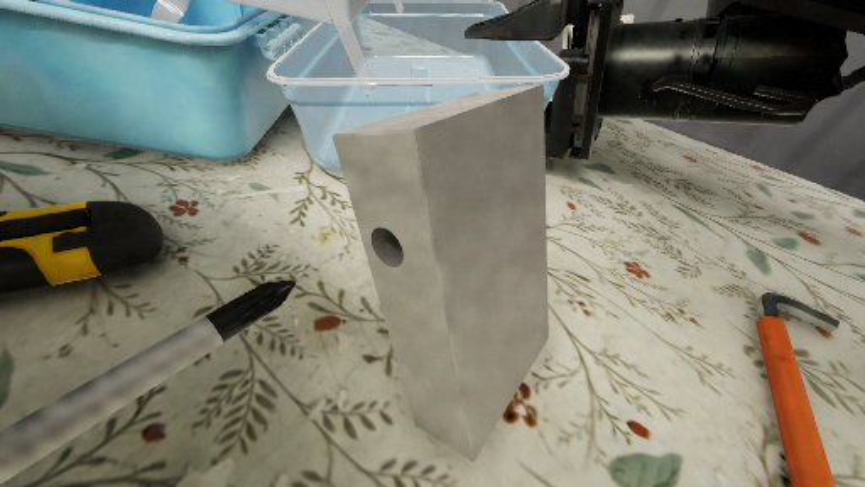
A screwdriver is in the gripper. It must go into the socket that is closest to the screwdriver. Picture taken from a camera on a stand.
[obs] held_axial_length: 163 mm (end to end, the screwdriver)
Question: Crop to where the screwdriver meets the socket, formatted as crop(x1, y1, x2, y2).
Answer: crop(140, 70, 500, 430)
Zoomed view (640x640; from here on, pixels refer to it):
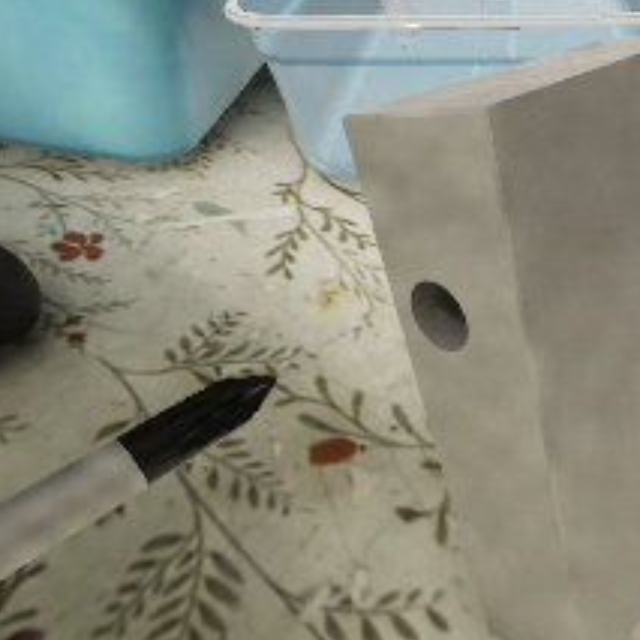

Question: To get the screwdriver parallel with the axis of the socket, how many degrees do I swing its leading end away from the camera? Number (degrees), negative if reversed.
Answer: 1

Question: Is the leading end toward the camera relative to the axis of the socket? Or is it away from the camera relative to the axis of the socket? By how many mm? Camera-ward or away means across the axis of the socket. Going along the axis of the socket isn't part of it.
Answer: 2.5 mm toward

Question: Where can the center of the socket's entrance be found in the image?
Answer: (438, 317)

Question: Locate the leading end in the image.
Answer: (273, 378)

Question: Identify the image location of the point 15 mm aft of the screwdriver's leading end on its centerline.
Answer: (126, 465)

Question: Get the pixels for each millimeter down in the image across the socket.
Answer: 7.4

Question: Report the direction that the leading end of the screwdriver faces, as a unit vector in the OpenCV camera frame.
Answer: [0.61, -0.45, 0.66]

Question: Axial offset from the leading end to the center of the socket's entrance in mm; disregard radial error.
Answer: 23.6 mm

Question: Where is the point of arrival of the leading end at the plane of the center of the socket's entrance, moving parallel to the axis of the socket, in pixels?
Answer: (430, 284)

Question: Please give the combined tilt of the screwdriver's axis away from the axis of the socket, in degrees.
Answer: 1

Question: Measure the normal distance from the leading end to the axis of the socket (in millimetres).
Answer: 4.9
